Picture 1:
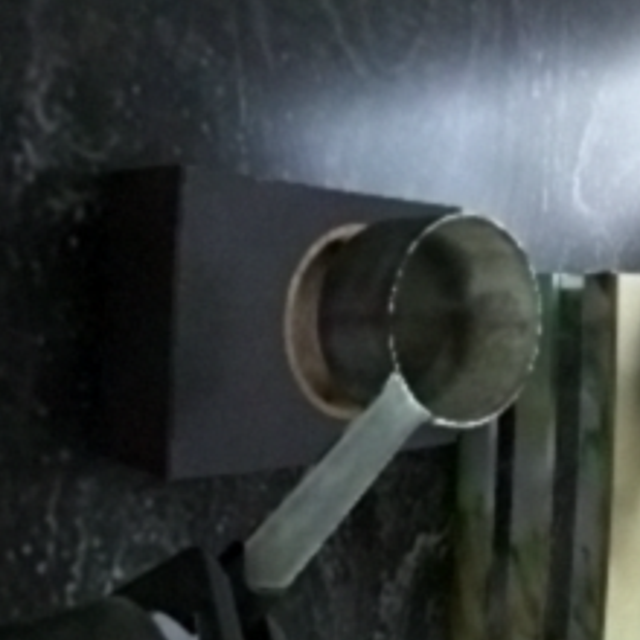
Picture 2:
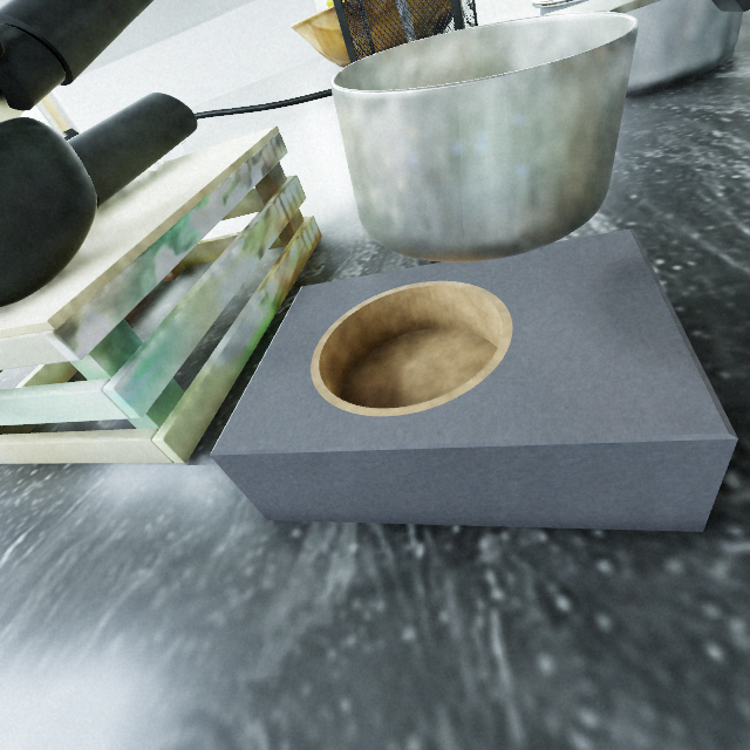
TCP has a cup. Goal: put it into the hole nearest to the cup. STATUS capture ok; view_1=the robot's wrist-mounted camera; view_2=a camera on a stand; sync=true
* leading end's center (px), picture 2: (475, 208)
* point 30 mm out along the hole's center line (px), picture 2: (369, 224)
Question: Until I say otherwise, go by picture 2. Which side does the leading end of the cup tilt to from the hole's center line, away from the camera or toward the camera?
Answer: away
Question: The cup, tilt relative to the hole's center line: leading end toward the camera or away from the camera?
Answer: away
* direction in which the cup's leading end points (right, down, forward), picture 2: [0.18, 0.72, 0.68]
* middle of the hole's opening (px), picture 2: (406, 338)
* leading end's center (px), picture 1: (390, 317)
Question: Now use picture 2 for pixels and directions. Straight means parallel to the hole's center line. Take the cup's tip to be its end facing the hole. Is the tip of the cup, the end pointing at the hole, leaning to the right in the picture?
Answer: No
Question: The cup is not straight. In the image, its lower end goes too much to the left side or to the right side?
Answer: left
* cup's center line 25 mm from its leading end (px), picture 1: (475, 320)
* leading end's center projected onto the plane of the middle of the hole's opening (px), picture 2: (494, 334)
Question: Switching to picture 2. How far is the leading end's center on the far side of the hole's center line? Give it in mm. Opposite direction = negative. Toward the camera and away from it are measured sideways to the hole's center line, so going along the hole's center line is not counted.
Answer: -7
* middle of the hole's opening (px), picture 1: (359, 322)
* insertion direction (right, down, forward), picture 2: [0.29, 0.72, 0.63]
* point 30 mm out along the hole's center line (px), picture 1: (453, 327)
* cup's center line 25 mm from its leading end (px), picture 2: (471, 38)
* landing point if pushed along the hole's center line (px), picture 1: (297, 311)
